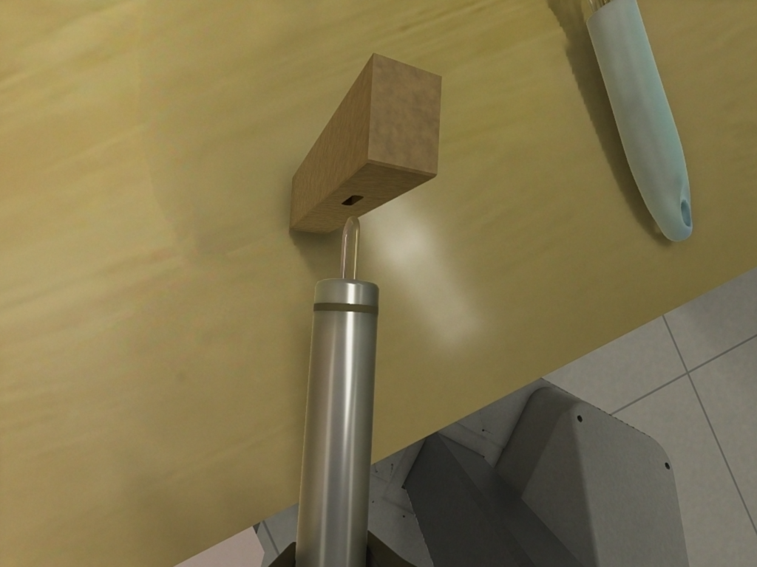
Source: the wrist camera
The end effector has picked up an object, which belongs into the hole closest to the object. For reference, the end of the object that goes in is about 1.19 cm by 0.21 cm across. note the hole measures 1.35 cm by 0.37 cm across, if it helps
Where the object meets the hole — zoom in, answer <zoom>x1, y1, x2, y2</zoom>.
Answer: <zoom>290, 150, 450, 310</zoom>
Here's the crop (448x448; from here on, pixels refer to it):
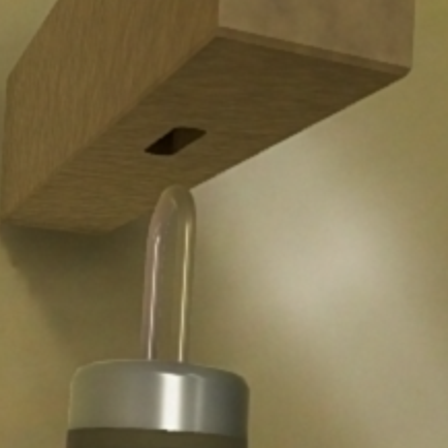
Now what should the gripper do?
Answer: Tilt the object's back end 6° to the far side, pivoting on its leading end. Shift the object 4 mm to the far side. Then guide it straight in.
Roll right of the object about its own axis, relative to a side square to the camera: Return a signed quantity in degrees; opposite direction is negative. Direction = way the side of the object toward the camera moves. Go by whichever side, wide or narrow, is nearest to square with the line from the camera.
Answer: +20
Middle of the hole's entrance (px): (173, 142)
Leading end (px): (173, 186)
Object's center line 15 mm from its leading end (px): (165, 320)
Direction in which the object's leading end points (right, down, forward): [0.05, -0.99, 0.14]
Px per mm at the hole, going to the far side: 2.3
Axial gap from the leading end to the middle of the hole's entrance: 6 mm
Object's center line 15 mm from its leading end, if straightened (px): (166, 322)
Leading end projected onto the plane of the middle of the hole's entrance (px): (176, 131)
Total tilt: 6°
